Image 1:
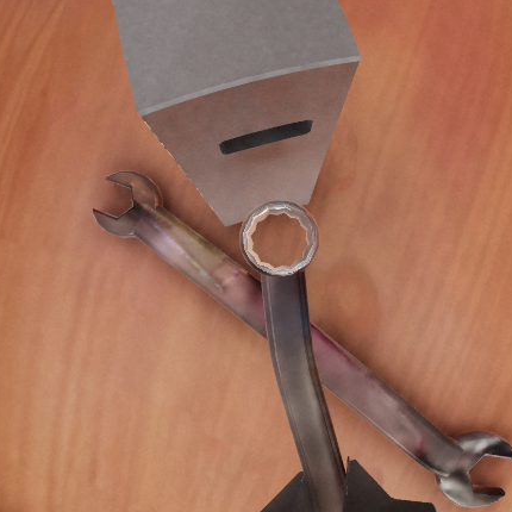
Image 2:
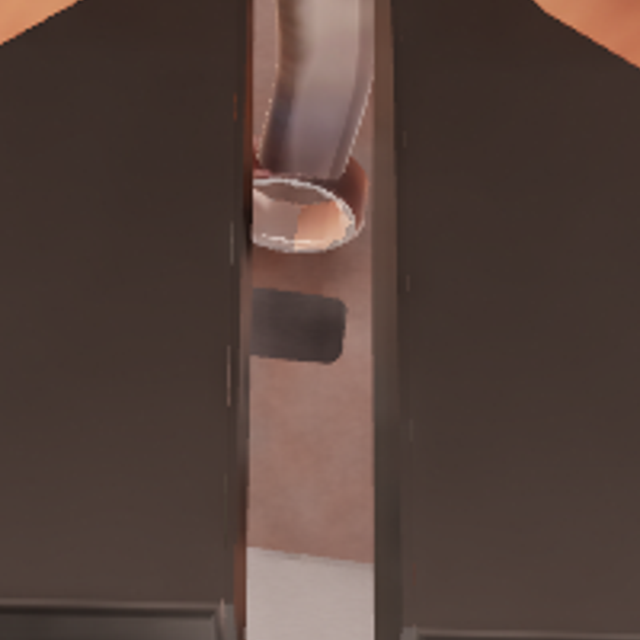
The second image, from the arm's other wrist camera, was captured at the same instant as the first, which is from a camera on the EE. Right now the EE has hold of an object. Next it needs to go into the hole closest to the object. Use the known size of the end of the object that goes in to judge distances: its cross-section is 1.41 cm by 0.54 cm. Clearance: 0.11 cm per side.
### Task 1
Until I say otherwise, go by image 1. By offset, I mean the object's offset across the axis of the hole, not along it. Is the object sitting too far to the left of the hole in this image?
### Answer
Yes
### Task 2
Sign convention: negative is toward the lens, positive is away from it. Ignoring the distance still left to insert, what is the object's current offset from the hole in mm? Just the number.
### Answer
4
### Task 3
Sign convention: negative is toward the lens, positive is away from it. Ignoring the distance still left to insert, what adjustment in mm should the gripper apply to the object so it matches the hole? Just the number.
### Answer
-4
